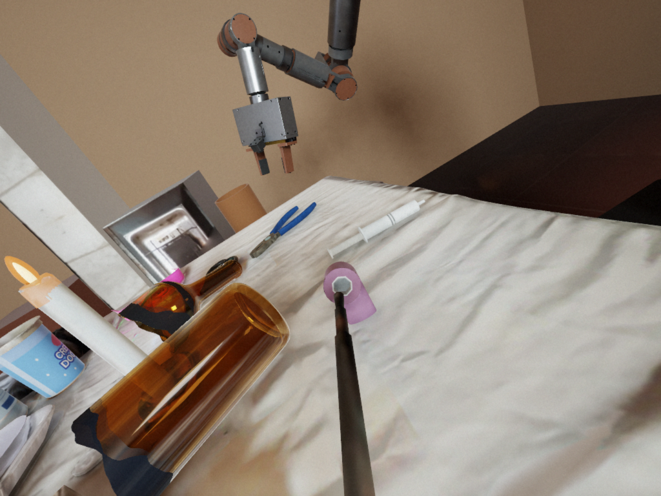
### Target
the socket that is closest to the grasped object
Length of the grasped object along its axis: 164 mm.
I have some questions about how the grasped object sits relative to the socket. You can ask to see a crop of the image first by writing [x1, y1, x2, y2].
[290, 250, 390, 350]
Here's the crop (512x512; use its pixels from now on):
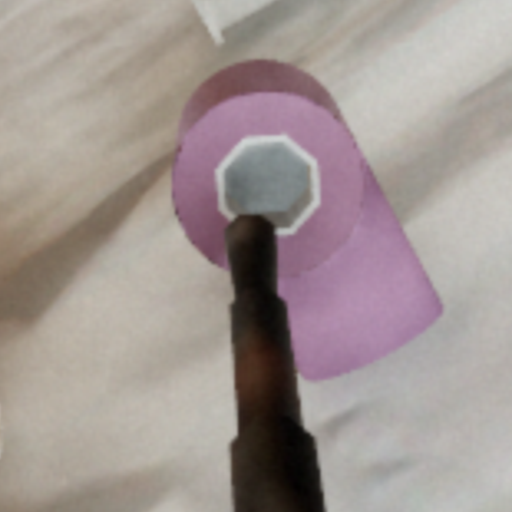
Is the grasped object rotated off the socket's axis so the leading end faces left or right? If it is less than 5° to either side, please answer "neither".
neither
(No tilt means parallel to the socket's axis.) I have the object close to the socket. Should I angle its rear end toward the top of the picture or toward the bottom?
Top
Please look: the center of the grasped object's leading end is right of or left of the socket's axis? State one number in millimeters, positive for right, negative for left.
-3
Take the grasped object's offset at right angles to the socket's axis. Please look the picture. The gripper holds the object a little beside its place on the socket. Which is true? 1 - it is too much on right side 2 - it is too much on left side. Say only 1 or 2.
2
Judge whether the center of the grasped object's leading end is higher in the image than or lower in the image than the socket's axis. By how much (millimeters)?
0 mm
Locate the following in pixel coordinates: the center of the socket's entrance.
(268,186)
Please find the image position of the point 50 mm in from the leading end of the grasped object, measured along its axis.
(275,473)
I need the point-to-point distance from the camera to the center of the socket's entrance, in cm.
22.6 cm
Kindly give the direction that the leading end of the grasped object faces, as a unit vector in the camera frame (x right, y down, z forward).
[-0.02, -0.31, 0.95]
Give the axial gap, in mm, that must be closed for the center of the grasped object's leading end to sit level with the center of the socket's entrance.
Unclear when looking along the axis: probably 19 to 43 mm. A look from the side would help.
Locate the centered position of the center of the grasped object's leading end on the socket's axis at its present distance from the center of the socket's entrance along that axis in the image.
(275,230)
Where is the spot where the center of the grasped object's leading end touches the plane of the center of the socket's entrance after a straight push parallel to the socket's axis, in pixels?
(245,189)
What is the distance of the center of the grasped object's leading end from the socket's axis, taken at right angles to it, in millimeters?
3 mm
